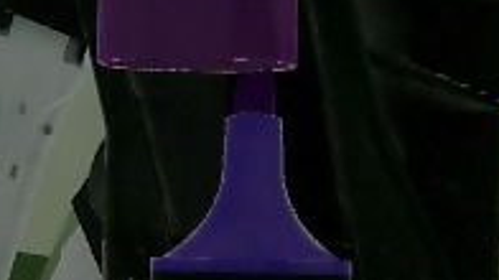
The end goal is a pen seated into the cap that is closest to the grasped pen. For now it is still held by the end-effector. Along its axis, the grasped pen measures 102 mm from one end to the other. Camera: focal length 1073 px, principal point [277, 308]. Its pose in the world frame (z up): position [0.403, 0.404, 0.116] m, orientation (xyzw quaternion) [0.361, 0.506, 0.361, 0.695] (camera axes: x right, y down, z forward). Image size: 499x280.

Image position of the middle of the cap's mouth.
[197, 65]

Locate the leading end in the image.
[256, 68]

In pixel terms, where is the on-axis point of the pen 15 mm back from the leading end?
[253, 179]

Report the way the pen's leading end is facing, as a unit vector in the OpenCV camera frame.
[0.02, -1.00, -0.04]

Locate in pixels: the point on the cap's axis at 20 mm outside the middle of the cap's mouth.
[196, 213]

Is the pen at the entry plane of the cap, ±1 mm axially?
Yes

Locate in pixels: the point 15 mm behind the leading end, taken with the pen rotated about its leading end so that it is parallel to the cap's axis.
[254, 179]

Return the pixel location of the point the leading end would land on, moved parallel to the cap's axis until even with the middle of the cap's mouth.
[256, 66]

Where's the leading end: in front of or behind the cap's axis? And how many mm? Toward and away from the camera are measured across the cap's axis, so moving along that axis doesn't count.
Unclear from this view: probably between 7.0 mm in front and 6.0 mm behind. I'd look again from closer, or from another side.

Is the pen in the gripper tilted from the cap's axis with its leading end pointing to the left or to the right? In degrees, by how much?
0.5° right

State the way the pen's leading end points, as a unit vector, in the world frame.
[0.10, -0.45, -0.89]
